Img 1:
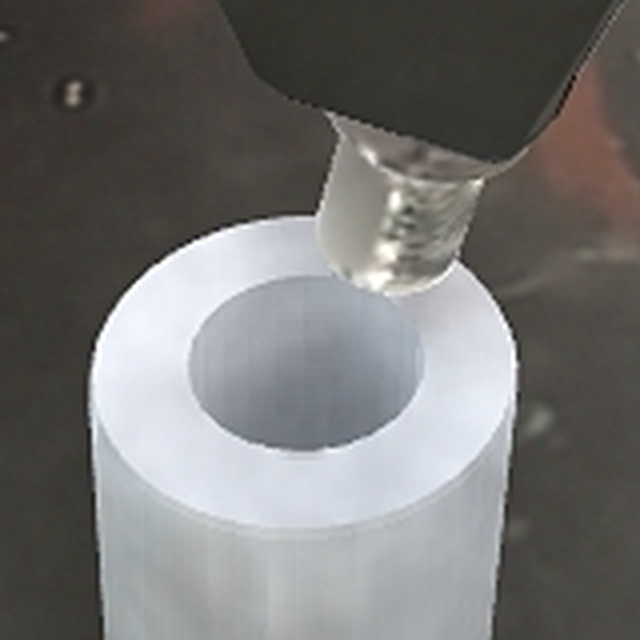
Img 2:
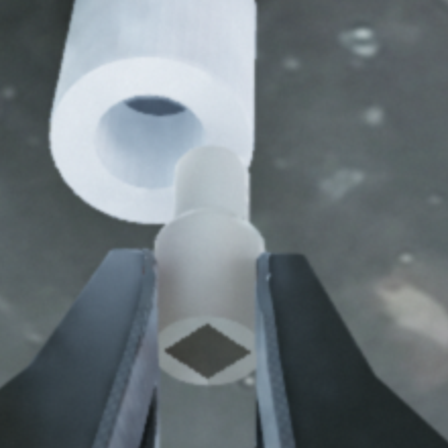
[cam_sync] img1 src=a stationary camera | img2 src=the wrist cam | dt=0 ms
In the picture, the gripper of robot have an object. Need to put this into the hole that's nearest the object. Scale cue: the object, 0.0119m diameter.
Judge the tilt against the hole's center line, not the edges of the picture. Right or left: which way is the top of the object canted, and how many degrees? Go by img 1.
Right, 10.0 degrees
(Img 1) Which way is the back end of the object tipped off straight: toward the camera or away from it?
The back end is tipped toward the camera.
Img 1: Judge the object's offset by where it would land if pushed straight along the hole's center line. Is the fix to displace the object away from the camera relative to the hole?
No
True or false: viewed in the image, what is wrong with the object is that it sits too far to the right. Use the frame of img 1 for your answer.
True
